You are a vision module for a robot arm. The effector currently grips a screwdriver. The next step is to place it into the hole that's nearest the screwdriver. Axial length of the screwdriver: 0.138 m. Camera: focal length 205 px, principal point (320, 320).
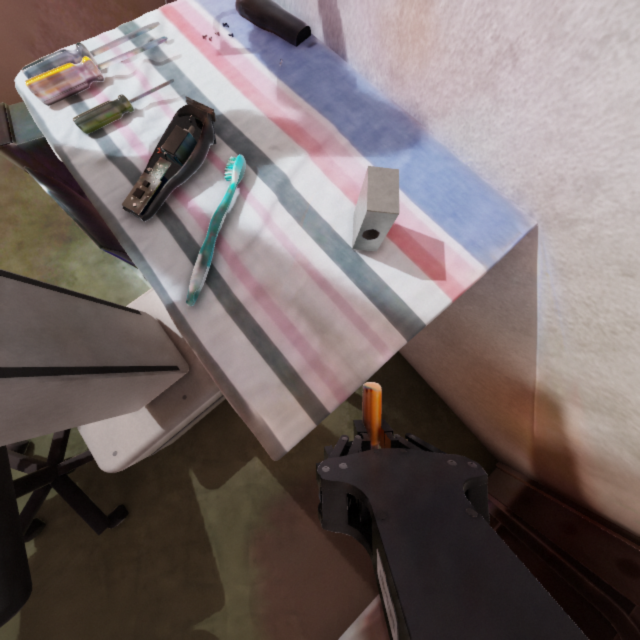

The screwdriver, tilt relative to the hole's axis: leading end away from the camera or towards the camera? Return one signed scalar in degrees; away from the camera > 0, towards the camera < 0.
-15.2

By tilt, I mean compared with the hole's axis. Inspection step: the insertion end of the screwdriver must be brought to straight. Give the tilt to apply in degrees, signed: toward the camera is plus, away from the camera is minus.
-15.2°

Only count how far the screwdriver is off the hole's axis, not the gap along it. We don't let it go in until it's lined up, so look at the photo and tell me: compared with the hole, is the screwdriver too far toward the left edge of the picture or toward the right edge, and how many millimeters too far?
Toward the right edge, 3.5 mm
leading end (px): (371, 383)
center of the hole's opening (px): (370, 234)
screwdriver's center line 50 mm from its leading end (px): (371, 443)
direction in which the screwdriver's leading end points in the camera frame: [-0.01, -1.00, -0.04]
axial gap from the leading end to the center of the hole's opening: 138.2 mm
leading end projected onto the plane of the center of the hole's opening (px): (374, 233)
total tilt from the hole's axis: 15.2°
